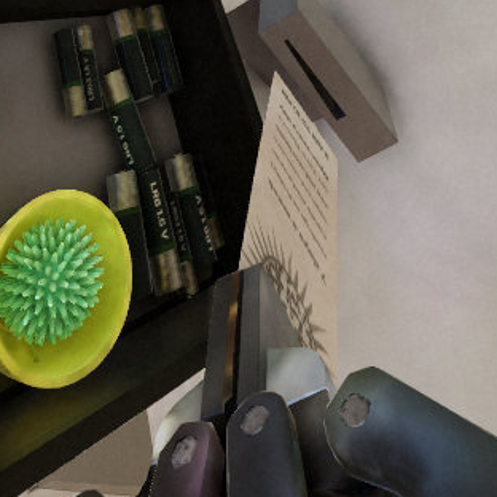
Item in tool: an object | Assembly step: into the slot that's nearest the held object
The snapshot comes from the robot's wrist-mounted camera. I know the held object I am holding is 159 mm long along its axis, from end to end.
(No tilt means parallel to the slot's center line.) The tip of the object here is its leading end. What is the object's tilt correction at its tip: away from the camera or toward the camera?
The tip needs 15° toward the camera.
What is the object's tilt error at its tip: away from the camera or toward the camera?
The tip is off by 15° away from the camera.
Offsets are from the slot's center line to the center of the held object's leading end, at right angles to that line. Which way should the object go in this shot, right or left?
It should go right.
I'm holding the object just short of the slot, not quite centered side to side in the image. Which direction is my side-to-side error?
Leftward.
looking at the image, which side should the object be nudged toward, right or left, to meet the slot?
right
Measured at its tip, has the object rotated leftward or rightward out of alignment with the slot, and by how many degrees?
Rightward, 3°
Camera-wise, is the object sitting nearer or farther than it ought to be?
nearer
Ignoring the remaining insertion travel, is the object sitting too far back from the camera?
No.
